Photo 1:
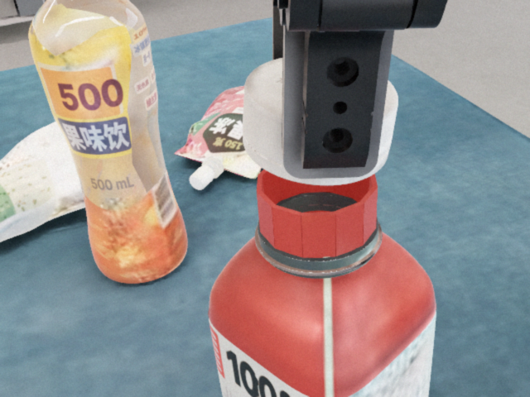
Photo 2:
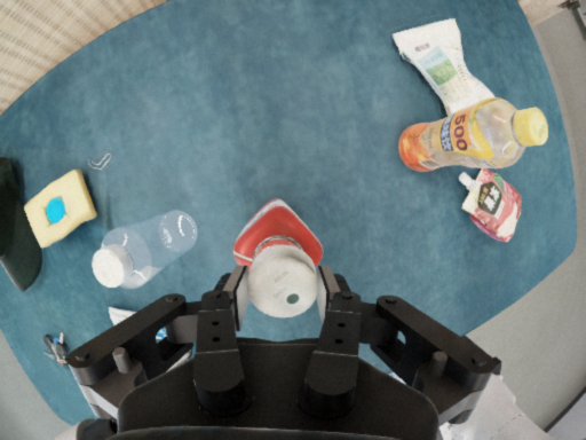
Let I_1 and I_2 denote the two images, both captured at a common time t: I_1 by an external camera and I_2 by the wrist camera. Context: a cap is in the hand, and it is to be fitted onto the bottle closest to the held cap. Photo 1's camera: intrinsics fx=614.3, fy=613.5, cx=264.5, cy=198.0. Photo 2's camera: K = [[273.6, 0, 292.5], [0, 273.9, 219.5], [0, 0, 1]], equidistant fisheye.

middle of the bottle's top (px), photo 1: (315, 180)
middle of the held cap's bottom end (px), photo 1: (315, 143)
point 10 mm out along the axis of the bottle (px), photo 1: (315, 150)
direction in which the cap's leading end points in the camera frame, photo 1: [-0.06, 0.79, 0.61]
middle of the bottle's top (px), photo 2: (279, 269)
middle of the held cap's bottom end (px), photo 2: (283, 275)
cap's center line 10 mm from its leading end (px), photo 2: (282, 283)
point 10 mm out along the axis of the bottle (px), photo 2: (280, 274)
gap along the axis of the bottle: 11 mm
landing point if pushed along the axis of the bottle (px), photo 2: (282, 269)
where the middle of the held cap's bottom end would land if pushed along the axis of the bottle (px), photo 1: (316, 177)
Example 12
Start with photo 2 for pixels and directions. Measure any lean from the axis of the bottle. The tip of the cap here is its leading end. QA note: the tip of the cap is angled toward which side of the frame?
Right
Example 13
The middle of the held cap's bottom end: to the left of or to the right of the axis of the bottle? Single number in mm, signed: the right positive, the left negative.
2
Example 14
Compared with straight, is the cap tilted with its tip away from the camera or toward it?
It's tilted with its tip toward the camera.
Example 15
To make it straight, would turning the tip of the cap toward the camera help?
No
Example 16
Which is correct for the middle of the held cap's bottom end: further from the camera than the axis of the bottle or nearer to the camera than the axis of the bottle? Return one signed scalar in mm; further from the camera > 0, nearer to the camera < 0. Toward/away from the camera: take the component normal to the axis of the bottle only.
0
